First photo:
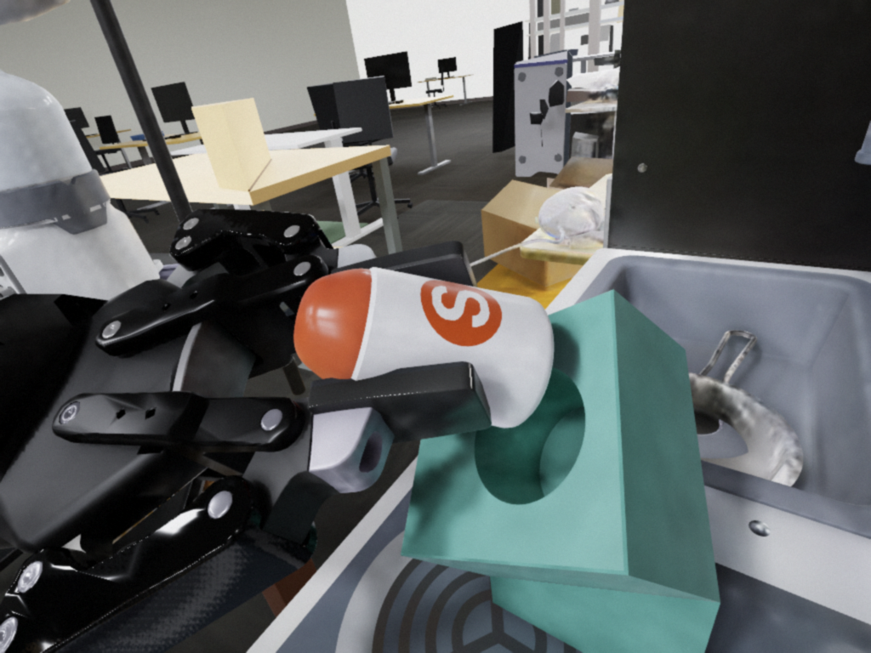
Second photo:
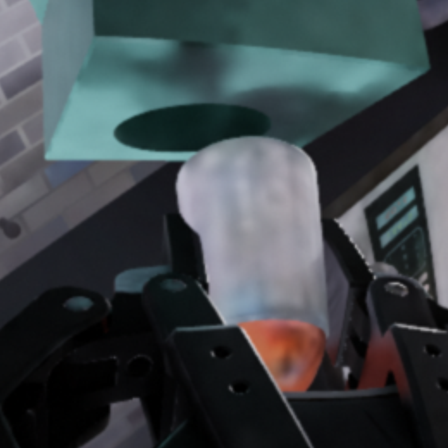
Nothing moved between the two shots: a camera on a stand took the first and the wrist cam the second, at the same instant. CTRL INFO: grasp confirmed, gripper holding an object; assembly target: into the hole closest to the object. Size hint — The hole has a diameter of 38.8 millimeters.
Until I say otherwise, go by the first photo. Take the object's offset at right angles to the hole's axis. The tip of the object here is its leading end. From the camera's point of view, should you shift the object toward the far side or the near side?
The near side

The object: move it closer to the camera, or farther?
Closer

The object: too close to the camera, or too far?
Too far

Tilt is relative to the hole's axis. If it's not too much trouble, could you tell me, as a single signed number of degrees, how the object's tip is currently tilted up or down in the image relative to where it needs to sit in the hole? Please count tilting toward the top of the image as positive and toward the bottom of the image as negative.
+16°

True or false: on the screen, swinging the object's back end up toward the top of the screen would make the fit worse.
False

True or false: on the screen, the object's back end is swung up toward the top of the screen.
False

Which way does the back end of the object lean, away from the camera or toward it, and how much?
Away from the camera, 12 degrees.

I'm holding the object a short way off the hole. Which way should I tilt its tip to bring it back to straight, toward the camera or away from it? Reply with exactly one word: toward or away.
away

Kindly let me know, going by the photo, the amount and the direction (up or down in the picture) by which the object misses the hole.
Up, 16 mm

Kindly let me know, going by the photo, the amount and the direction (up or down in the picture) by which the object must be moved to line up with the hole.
Down, 16 mm
